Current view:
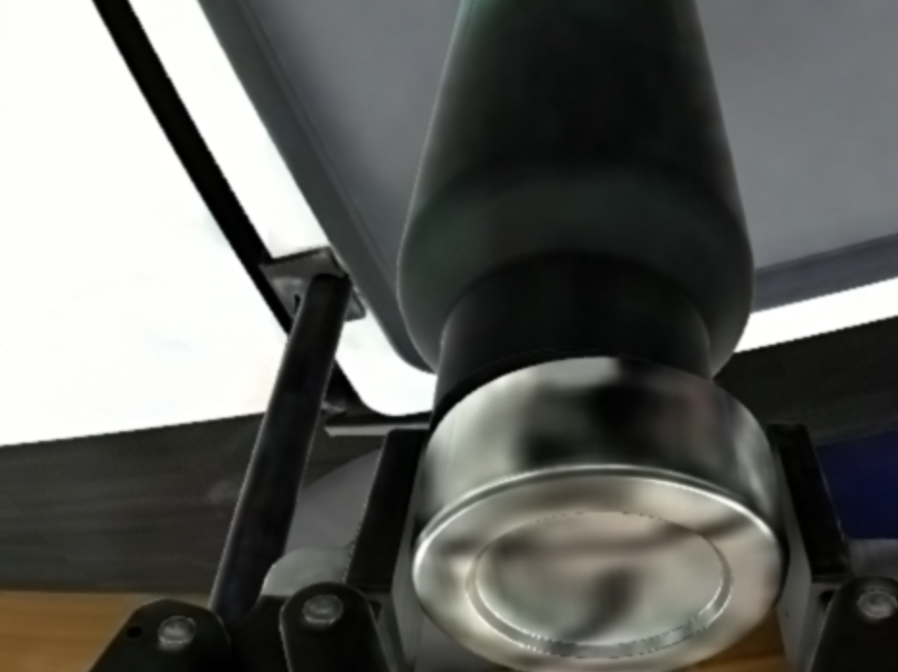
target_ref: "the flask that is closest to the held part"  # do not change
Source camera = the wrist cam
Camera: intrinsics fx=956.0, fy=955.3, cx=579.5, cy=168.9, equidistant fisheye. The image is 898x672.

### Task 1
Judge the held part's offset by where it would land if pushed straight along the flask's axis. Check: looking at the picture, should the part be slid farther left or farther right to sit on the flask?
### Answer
Farther left

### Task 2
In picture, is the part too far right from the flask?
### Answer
Yes

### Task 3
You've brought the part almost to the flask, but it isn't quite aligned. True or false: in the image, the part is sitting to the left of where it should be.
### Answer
False

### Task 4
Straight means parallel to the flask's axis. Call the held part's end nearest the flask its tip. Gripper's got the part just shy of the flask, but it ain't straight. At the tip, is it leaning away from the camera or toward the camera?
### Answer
Away

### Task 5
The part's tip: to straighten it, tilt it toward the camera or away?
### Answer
Toward, by 5°.

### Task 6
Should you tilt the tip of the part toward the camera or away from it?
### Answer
toward
